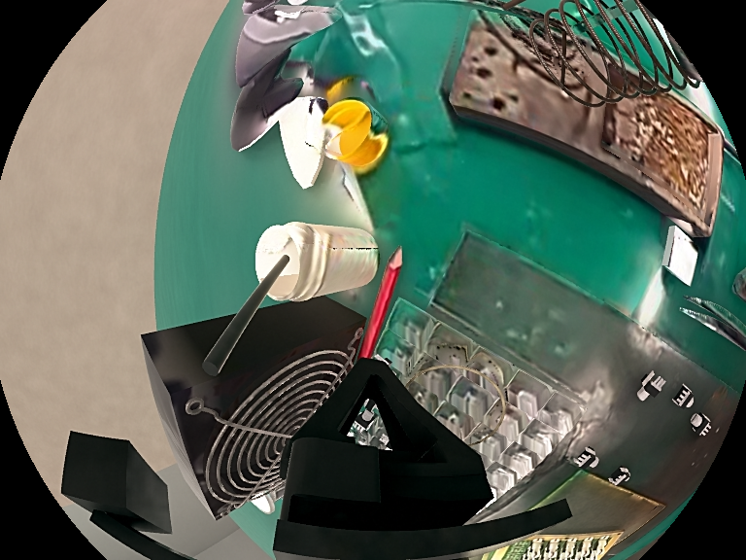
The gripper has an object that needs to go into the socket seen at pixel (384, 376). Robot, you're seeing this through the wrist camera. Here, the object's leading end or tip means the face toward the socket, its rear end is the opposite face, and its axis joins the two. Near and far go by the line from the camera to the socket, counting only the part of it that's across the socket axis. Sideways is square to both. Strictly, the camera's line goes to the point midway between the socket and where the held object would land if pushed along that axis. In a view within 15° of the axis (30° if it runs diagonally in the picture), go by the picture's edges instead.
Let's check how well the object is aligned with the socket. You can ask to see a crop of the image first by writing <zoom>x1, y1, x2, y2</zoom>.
<zoom>330, 280, 470, 420</zoom>
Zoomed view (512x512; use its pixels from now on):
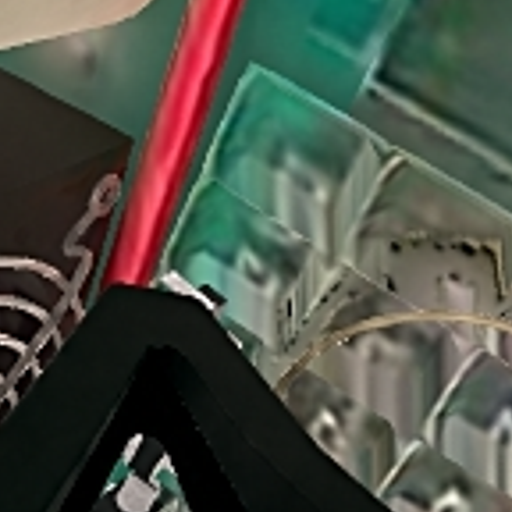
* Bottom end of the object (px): (206, 313)
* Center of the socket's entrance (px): (198, 353)
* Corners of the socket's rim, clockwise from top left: (161, 272), (280, 352), (234, 431), (123, 353)
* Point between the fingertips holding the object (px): (153, 322)
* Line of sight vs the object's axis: 44°
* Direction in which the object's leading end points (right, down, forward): [0.62, -0.13, 0.77]
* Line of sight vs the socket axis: 39°
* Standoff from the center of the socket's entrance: 3.8 mm
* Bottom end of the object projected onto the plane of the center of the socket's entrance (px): (217, 304)
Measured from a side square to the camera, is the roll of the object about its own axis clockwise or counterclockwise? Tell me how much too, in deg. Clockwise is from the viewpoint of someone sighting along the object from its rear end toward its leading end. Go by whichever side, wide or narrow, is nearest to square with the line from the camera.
Counterclockwise, 23°
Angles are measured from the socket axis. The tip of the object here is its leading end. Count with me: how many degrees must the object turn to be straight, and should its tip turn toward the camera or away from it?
7 degrees, away from the camera.
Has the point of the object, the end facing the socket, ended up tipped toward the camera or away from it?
Toward the camera
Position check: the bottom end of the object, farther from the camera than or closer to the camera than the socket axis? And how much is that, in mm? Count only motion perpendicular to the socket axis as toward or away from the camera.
Closer, 9.4 mm
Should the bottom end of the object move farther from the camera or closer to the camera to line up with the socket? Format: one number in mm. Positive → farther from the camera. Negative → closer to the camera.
9.4
